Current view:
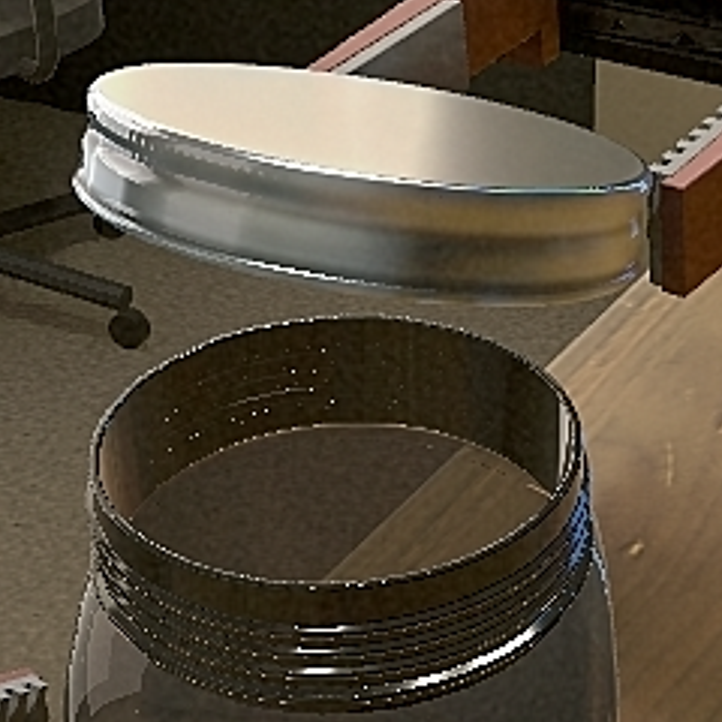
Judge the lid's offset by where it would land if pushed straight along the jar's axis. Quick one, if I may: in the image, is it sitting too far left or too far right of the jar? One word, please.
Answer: right
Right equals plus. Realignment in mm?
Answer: -5 mm
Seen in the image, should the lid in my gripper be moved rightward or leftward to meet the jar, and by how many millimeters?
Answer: Leftward, 5 mm
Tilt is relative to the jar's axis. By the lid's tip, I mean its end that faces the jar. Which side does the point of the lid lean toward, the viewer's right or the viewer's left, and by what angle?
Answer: The viewer's left, 12°
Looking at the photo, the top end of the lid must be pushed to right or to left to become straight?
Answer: left
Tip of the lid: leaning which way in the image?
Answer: Left
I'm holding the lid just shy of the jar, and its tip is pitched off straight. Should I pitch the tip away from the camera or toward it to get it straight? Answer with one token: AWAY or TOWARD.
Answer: AWAY
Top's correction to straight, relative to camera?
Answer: 12° toward the camera.
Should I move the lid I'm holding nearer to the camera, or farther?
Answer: I should move it nearer.
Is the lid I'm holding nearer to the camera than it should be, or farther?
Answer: It's farther than it should be.
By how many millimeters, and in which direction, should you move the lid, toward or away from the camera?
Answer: 6 mm toward the camera
